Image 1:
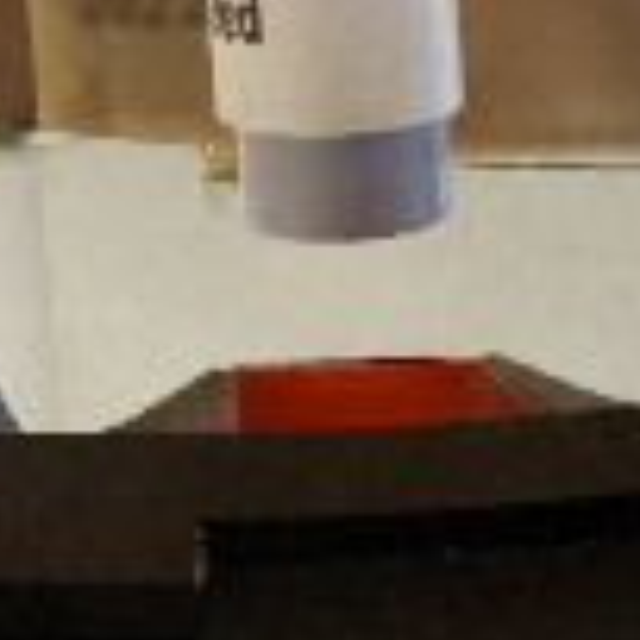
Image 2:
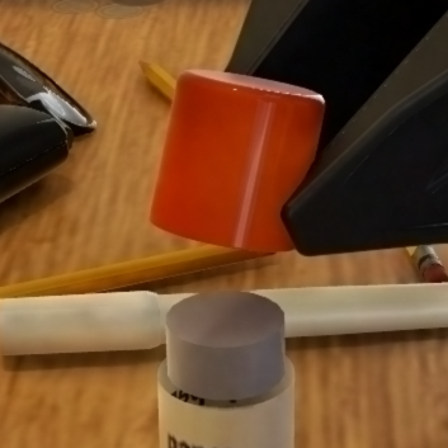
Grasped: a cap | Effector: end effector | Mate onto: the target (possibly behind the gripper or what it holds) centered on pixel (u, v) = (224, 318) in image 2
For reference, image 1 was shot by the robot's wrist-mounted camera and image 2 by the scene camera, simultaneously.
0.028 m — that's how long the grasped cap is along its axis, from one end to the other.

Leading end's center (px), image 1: (355, 362)
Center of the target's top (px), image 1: (347, 212)
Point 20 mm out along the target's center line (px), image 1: (357, 386)
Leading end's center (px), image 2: (222, 233)
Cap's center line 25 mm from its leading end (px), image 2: (248, 95)
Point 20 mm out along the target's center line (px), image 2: (222, 219)
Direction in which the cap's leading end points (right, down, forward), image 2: [-0.17, 0.97, 0.17]
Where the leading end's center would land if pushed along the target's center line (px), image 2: (224, 317)
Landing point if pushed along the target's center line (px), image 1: (346, 213)

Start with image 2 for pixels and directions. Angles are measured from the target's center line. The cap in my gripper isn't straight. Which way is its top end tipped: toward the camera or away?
Away from the camera.

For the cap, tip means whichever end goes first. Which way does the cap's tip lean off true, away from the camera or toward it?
Toward

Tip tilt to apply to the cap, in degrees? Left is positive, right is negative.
-12°

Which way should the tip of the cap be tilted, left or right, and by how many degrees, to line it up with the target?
Right, 12 degrees
